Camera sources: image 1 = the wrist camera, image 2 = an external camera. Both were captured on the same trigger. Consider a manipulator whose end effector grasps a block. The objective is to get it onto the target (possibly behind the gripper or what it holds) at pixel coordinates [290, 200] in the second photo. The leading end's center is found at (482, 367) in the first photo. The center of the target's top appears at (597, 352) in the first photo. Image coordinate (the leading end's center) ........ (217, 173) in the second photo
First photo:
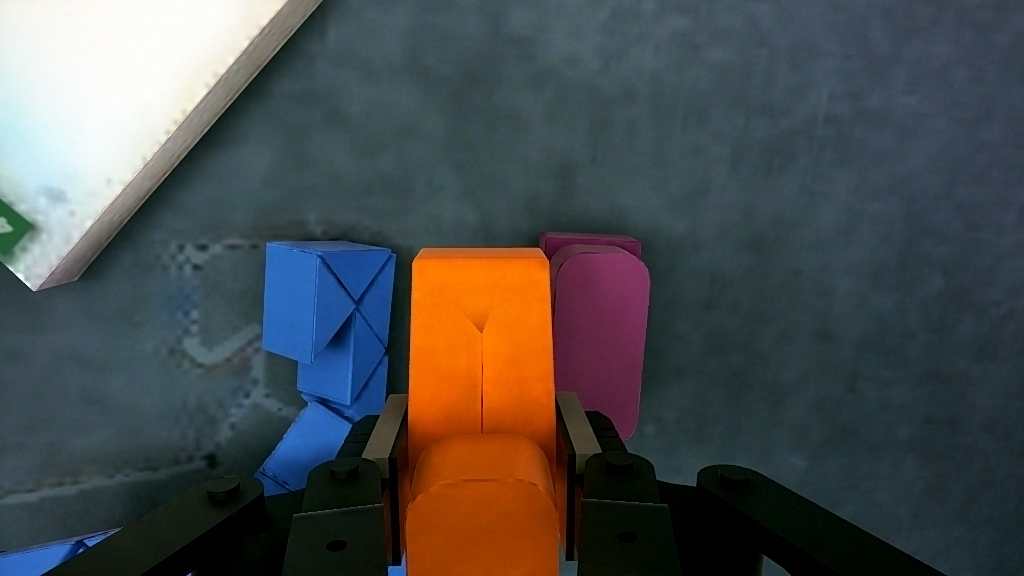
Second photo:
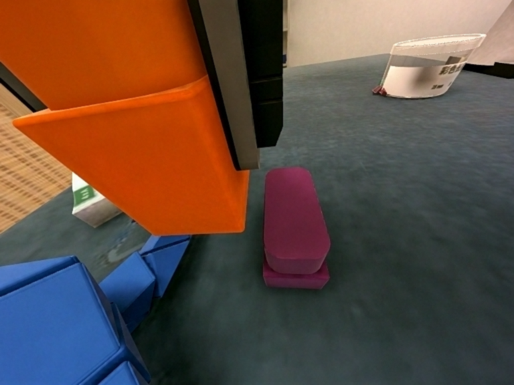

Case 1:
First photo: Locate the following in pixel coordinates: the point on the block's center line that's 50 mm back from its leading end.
(481, 452)

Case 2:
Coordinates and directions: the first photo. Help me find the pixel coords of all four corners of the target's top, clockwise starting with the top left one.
(556, 250), (654, 254), (636, 448), (543, 446)

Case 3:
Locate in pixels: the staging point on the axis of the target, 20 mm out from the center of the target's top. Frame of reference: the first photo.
(611, 374)

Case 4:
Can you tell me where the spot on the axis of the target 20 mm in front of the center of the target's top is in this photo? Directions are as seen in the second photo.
(292, 170)

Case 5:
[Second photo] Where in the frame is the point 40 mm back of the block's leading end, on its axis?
(170, 62)

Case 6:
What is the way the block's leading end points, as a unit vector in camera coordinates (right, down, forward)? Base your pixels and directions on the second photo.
[0.14, 0.70, 0.70]

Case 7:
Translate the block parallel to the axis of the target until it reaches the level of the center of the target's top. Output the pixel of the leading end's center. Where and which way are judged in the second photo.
(228, 201)

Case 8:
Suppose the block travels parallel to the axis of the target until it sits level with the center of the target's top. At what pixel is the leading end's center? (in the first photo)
(482, 346)

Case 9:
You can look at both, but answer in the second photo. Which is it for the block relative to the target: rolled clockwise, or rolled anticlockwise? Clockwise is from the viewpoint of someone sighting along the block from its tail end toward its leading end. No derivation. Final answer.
anticlockwise

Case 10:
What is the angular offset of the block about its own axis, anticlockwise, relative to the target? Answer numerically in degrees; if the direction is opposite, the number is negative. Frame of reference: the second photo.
3

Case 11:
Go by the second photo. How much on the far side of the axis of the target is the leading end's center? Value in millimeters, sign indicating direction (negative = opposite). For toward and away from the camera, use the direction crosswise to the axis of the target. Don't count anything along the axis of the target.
7

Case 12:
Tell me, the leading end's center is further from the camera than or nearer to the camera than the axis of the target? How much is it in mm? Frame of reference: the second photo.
further, 7 mm

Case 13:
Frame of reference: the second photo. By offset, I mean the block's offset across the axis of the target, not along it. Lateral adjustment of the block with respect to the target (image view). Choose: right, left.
Right

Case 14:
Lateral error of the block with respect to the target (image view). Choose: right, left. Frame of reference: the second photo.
Left

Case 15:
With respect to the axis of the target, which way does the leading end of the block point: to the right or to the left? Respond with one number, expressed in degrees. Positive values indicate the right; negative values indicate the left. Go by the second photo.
1

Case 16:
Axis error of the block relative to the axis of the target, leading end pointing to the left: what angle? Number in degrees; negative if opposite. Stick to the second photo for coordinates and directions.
-1

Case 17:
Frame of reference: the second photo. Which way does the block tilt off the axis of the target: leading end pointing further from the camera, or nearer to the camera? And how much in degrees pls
0 deg

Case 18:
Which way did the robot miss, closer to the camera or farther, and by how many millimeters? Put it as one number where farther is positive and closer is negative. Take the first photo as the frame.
-14 mm

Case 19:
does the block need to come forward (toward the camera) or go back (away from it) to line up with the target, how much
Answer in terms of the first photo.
back, 14 mm
